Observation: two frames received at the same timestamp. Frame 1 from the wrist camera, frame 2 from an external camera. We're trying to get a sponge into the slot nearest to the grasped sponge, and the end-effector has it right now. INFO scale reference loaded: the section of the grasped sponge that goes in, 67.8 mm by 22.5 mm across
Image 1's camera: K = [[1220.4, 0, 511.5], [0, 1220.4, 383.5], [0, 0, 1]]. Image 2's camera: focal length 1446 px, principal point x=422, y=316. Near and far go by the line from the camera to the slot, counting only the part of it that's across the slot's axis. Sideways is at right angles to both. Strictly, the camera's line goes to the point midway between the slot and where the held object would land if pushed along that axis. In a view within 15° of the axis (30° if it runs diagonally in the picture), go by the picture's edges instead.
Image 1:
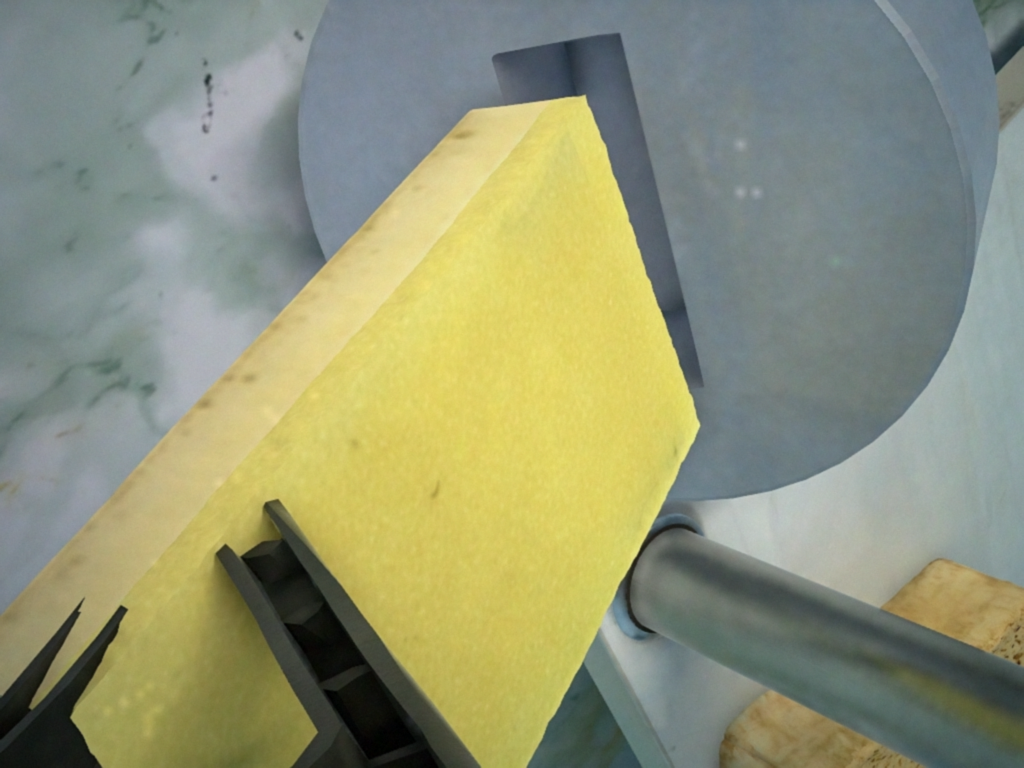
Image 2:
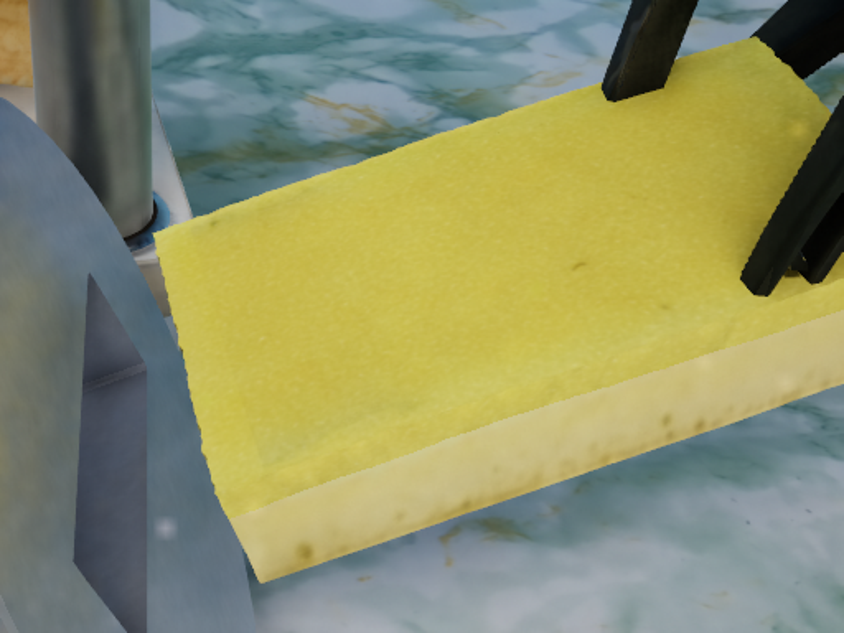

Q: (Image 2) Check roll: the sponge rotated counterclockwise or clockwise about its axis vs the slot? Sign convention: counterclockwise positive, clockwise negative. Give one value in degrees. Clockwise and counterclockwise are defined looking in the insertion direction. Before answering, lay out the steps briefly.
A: Across its leading end, its midline runs from x=176, y=347 to x=215, y=442
Matched to the slot, that would run from x=176, y=346 to x=215, y=442
So it's rolled about 1° counterclockwise
So: 1
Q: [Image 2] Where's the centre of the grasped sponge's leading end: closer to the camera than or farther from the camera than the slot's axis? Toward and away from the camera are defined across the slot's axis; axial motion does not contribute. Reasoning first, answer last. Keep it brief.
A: Image 2: leading end at x=196, y=396, slot at x=115, y=448
Image 1: leading end at x=595, y=274, slot at x=602, y=228
Let g be the gap along the axis, d the offset away from image 2's camera, and s the offset downward in image 2
s ≈ -3.7 mm
In image 2 it looks 14.8 mm out along the axis: 0.95 g + 0.31 d = 14.8
In image 1 it looks 6.9 mm out along the axis: 0.57 g + 0.82 d + 0.08 s = 6.9
Solving: g = 16.4 mm, d = -2.7 mm
So: closer
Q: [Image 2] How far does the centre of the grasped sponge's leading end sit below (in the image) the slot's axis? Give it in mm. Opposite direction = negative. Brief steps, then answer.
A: Leading end at x=196, y=396, slot at x=115, y=448
Gap along the axis ≈ 16.4 mm
Pushed straight in, it lands at x=103, y=429
Its miss has a component of 22.4 px up in the image
Scale that way ≈ 6.13 px/mm
Offset = 22.4 / 6.13 = 3.7 mm
So: -3.7
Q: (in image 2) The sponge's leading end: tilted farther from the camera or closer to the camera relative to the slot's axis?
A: closer
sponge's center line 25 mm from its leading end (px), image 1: x=528, y=370
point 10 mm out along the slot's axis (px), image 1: x=583, y=255
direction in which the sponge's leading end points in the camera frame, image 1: [0.45, -0.65, 0.60]
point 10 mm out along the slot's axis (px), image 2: x=171, y=429
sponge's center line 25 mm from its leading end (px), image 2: x=343, y=346
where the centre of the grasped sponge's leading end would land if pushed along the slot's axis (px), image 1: x=626, y=229
